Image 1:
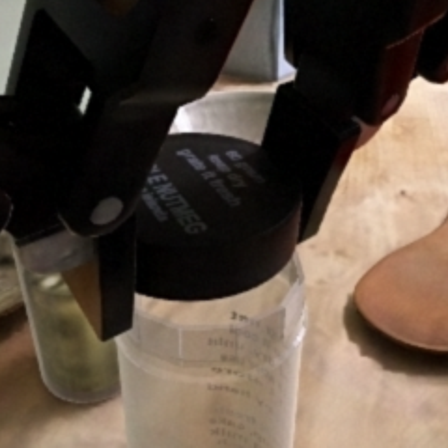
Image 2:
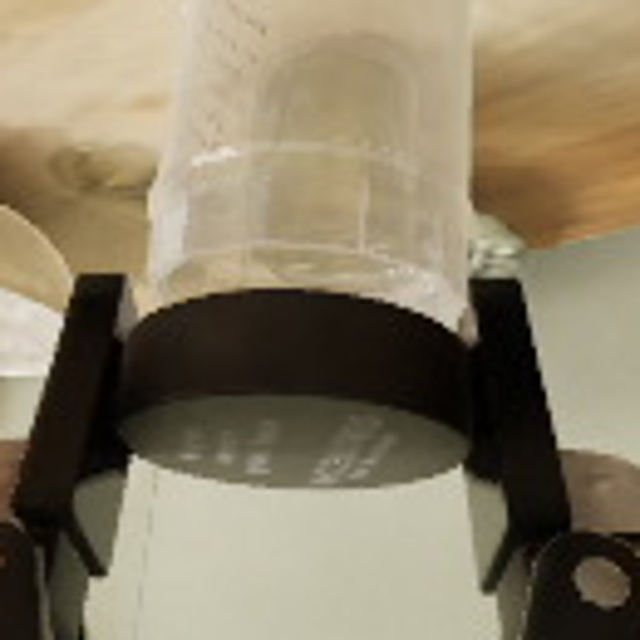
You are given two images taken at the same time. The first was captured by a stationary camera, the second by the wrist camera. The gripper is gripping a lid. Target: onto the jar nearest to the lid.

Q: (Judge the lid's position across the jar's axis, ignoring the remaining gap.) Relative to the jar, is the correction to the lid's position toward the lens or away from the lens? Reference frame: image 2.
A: Toward the lens

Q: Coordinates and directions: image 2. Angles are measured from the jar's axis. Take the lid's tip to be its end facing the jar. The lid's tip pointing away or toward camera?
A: away
